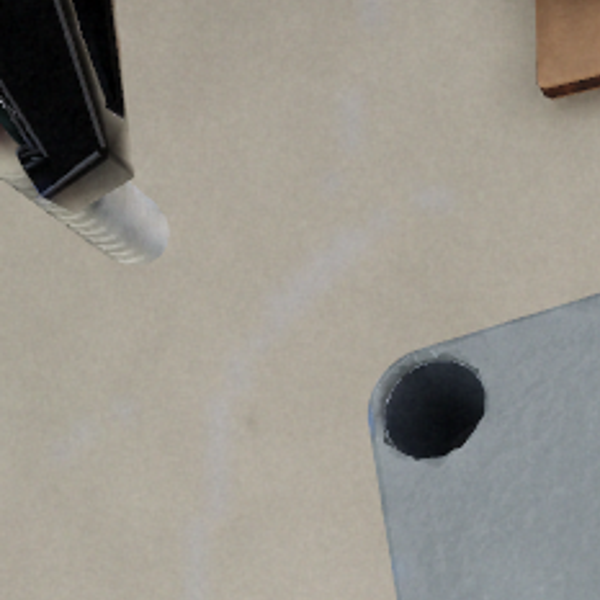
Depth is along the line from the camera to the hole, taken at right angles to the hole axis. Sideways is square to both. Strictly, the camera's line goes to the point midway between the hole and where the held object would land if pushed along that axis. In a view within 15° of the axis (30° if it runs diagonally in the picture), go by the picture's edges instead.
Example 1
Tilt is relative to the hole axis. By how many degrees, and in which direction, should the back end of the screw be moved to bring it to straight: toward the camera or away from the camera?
12°, away from the camera
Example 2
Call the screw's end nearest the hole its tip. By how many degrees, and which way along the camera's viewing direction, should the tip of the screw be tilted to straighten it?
12° toward the camera
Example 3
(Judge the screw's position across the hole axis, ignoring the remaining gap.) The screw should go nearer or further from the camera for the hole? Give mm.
Nearer, 3.7 mm.
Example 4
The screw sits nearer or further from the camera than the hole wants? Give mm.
Further, 3.7 mm.
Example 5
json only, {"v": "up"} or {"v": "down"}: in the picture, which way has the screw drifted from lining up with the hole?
{"v": "down"}
